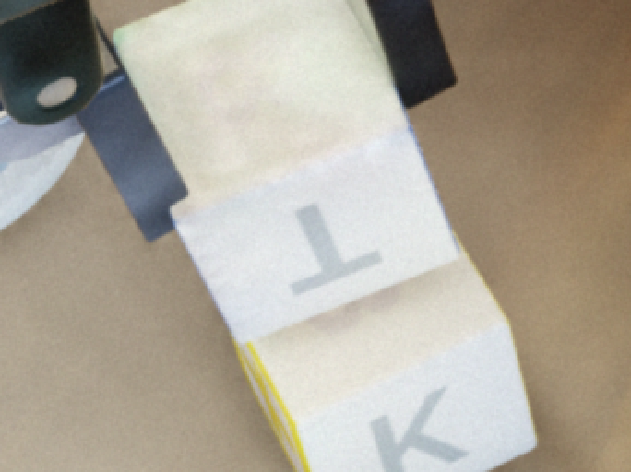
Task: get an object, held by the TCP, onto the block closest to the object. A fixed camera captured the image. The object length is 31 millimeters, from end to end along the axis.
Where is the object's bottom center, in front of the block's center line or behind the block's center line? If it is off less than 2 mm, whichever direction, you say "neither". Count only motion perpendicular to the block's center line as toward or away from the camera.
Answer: behind
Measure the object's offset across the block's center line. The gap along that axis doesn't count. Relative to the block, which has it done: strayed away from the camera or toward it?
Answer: away
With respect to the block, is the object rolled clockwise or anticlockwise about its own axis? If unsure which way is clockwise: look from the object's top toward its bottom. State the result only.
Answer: clockwise
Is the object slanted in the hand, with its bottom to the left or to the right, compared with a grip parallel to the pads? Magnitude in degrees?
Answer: 0°
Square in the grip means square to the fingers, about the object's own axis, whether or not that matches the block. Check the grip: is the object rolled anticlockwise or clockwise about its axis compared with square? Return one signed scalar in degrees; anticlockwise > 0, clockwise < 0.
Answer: -8
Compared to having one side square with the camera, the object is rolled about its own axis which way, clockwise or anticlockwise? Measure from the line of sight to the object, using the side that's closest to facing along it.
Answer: clockwise
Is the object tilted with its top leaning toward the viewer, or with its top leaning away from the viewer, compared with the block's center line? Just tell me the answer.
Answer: toward
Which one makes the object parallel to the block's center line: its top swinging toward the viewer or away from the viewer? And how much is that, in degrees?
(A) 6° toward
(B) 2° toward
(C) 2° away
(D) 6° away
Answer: D
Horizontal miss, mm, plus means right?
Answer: -1.6 mm
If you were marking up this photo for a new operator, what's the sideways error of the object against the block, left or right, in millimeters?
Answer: Left, 1.6 mm
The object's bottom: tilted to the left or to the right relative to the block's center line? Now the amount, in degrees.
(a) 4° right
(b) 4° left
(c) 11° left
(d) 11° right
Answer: a
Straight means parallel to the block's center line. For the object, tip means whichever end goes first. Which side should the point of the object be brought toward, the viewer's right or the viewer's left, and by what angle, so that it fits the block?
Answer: The viewer's left, 4°
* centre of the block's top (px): [353, 288]
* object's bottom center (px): [316, 209]
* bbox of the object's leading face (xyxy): [173, 73, 465, 349]
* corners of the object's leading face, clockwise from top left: [173, 160], [391, 73], [465, 260], [238, 349]
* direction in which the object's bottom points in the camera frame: [0.26, 0.53, 0.81]
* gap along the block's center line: 3.8 mm
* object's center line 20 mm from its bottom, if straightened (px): [286, 111]
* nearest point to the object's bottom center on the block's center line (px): [348, 271]
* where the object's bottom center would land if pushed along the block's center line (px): [321, 226]
